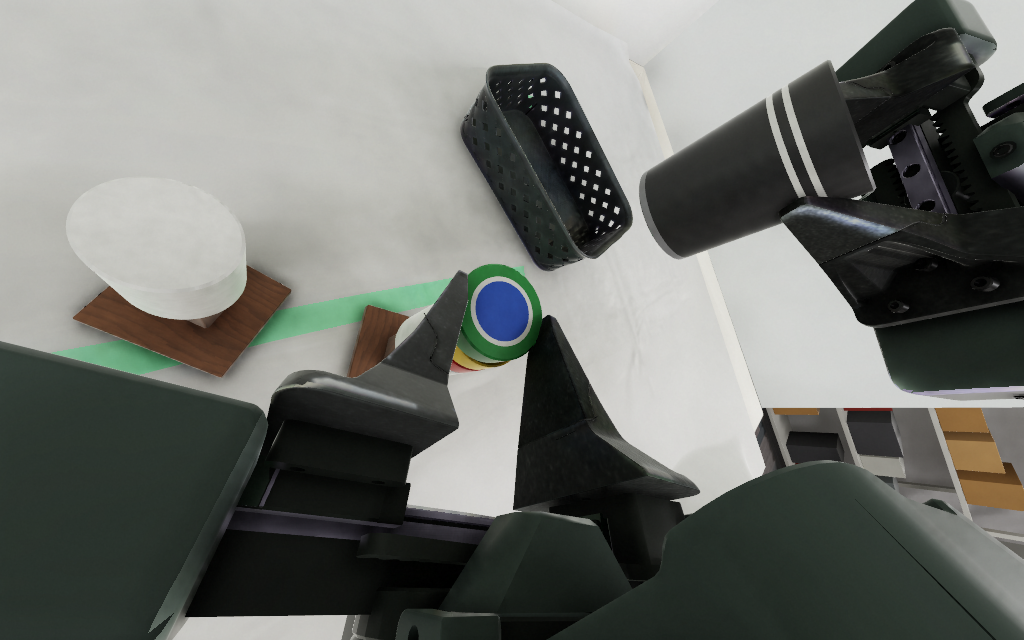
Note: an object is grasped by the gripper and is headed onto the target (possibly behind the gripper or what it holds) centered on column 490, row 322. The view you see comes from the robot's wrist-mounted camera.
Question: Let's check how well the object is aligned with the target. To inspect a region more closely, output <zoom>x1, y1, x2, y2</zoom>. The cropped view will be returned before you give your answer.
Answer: <zoom>400, 250, 550, 400</zoom>
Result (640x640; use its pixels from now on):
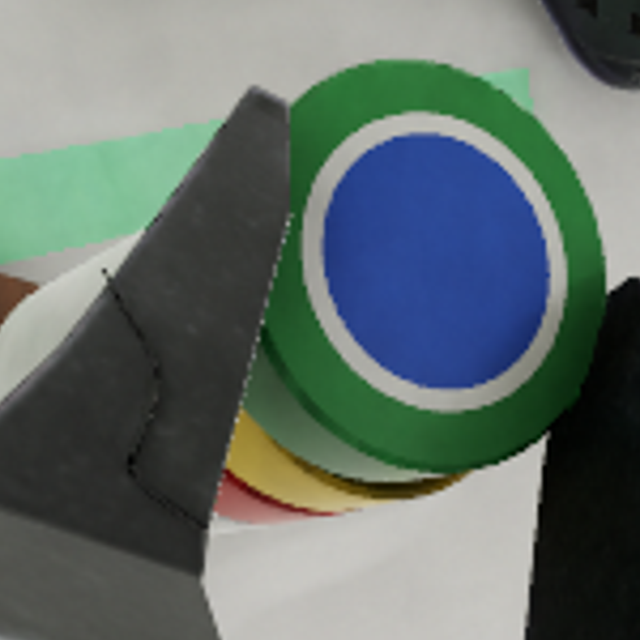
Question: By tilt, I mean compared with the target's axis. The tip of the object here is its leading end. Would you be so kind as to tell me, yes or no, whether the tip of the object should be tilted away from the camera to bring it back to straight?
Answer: No
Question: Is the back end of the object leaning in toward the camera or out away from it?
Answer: toward
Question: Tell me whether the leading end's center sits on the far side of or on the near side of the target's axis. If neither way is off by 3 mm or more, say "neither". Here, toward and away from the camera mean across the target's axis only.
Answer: neither
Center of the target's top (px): [387, 307]
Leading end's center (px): [378, 285]
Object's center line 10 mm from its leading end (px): [425, 266]
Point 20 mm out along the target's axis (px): [506, 264]
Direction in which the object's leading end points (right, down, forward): [-0.52, 0.18, 0.84]
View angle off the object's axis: 30 degrees
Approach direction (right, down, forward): [-0.61, 0.21, 0.76]
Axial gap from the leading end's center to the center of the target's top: 2.9 mm
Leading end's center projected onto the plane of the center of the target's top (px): [363, 290]
